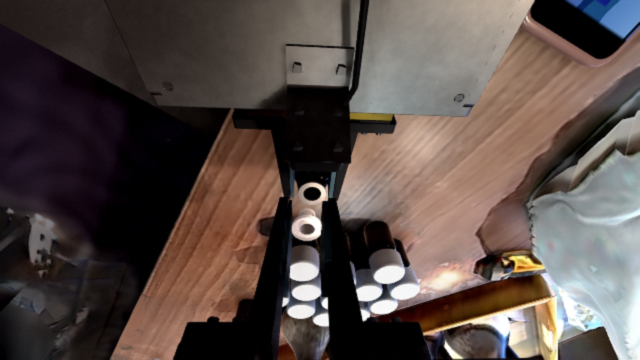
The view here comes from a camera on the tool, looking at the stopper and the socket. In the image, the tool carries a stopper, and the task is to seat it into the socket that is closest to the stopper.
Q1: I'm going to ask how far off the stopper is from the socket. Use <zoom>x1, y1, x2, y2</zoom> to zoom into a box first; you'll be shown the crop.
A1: <zoom>240, 150, 340, 250</zoom>
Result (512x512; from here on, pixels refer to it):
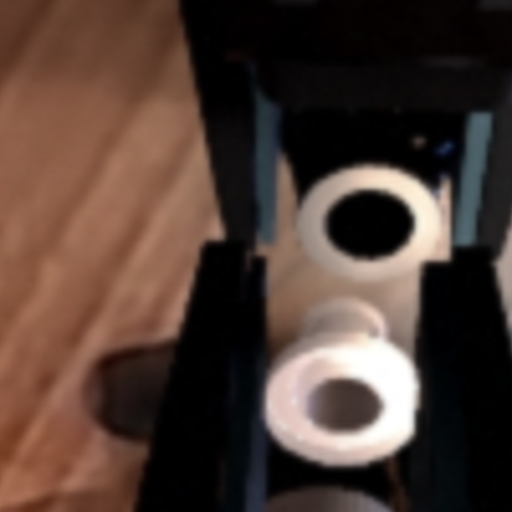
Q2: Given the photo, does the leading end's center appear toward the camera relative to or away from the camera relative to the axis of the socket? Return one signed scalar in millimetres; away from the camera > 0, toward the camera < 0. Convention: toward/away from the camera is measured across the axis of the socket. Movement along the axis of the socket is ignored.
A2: -2.5
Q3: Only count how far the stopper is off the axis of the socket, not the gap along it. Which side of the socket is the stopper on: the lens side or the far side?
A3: the lens side
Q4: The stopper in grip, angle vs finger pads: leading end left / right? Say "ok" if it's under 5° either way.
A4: ok
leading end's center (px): [344, 331]
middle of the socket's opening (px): [369, 225]
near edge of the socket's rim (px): [369, 190]
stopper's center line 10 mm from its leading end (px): [343, 391]
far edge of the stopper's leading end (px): [344, 365]
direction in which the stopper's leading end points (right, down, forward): [-0.03, -0.53, 0.85]
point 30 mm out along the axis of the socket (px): [372, 396]
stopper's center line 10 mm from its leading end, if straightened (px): [344, 395]
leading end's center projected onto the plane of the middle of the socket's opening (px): [345, 209]
